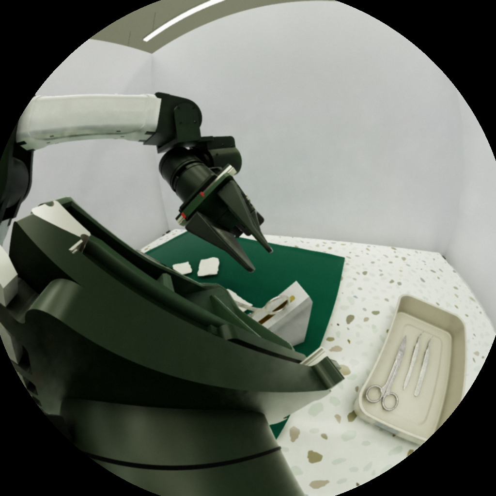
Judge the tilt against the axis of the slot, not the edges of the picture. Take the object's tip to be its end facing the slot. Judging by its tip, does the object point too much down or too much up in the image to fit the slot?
down

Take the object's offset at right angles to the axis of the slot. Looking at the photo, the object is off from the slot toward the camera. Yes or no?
Yes

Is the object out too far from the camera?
No

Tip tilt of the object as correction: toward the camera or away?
As correction, the tip should be tilted 14° away from the camera.

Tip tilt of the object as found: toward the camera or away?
As found, the tip is tilted 14° toward the camera.
